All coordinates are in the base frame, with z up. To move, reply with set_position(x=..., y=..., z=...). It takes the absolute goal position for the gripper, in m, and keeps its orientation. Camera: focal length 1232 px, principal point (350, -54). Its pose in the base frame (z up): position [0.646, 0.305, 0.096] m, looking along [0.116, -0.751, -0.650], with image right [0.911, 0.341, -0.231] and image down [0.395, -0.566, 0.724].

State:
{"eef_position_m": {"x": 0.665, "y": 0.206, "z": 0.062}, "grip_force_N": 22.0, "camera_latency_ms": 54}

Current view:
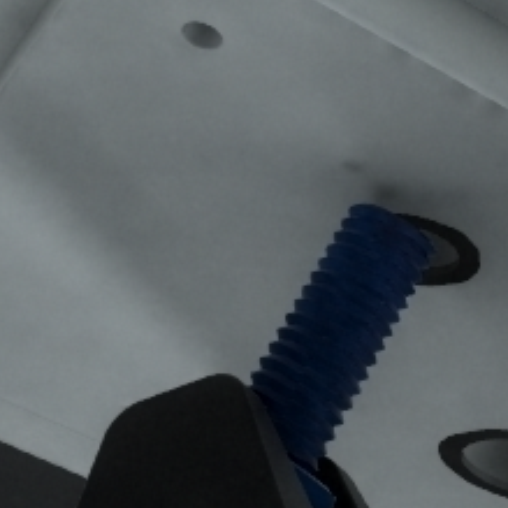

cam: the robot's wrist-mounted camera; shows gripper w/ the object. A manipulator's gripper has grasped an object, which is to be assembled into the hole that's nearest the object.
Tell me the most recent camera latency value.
54 ms
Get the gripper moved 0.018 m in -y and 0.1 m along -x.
set_position(x=0.565, y=0.188, z=0.062)
